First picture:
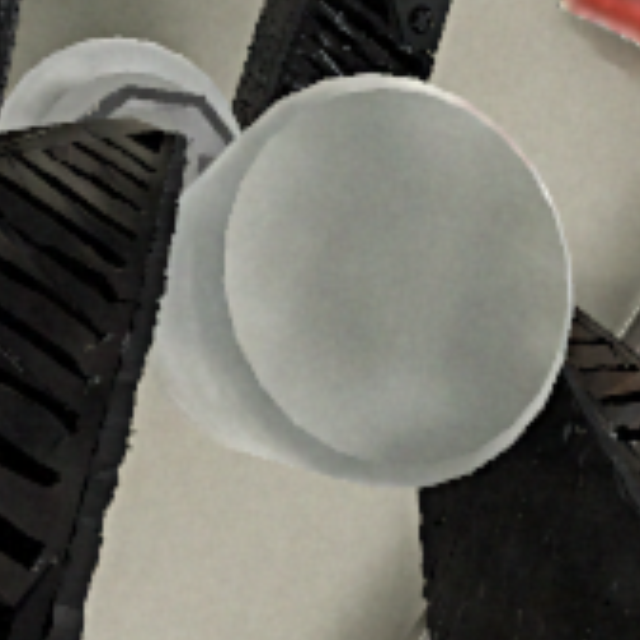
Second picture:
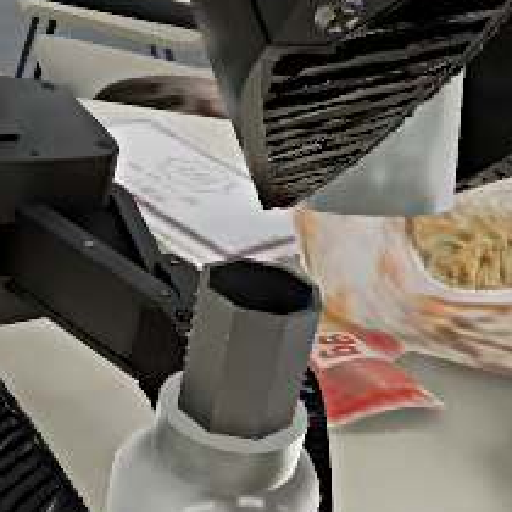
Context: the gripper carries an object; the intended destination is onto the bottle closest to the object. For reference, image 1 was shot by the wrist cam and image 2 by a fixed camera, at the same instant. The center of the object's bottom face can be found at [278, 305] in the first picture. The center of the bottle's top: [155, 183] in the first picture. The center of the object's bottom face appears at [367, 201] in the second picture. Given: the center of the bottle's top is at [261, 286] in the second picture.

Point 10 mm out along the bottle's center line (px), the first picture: [168, 189]
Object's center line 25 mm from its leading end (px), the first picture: [396, 273]
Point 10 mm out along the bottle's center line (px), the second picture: [273, 231]
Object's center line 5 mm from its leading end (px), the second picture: [369, 169]
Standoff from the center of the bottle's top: 0.018 m
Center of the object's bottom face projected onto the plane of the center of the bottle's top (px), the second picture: [341, 299]
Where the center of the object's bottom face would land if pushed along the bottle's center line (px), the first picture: [235, 274]

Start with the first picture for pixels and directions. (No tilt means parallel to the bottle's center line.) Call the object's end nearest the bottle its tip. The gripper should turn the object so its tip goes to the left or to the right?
So the tip goes to the right.

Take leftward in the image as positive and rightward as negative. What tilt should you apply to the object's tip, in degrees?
-3°

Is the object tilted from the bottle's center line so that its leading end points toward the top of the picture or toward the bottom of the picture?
Down

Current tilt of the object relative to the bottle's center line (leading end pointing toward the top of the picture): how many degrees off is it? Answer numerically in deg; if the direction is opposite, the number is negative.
-16

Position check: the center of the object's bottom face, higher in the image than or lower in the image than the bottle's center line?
Lower

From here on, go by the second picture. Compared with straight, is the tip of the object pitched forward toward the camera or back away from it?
The tip is pitched forward toward the camera.

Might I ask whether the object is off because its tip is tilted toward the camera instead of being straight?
Yes
